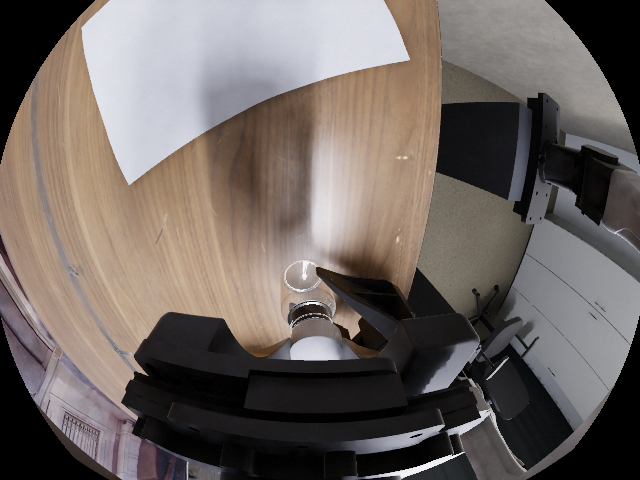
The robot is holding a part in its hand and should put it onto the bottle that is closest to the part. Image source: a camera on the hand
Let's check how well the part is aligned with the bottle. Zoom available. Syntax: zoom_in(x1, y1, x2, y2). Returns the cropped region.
zoom_in(260, 280, 370, 390)
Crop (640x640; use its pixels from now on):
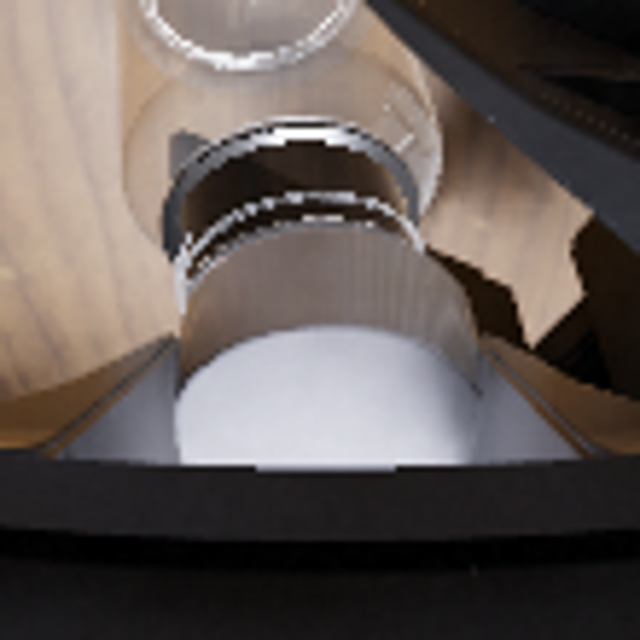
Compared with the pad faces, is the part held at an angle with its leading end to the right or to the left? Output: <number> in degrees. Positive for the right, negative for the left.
-1
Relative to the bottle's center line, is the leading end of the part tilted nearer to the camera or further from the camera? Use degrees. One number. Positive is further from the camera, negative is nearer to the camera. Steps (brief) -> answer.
If it were straight, the part would be seen about 52° from end-on
It's seen about 43° from end-on
Its back end leans 52 - 43 = 9° nearer to the camera, so its leading end points further from the camera
So: 9
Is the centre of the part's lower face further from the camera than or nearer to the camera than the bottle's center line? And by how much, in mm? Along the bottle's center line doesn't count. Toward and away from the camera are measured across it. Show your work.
Leading end at x=334, y=337, bottle at x=308, y=314
Gap along the axis ≈ 4.4 mm
Pushed straight on, it lands at x=328, y=312
Its miss has a component of 1.9 px further from the camera
Scale that way ≈ 4.8 px/mm
Offset = 1.9 / 4.8 = 0.4 mm
So: Further, 0.4 mm
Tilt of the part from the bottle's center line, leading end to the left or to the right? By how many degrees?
Right, 7°
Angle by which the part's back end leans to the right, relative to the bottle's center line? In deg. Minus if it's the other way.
-7
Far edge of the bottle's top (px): x=323, y=386
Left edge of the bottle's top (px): x=182, y=334
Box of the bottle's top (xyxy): [182, 227, 433, 388]
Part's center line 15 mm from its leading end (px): x=335, y=421
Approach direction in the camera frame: [-0.16, -0.44, 0.88]
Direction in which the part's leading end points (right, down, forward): [-0.02, -0.32, 0.95]
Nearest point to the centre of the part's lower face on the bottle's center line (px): x=313, y=339
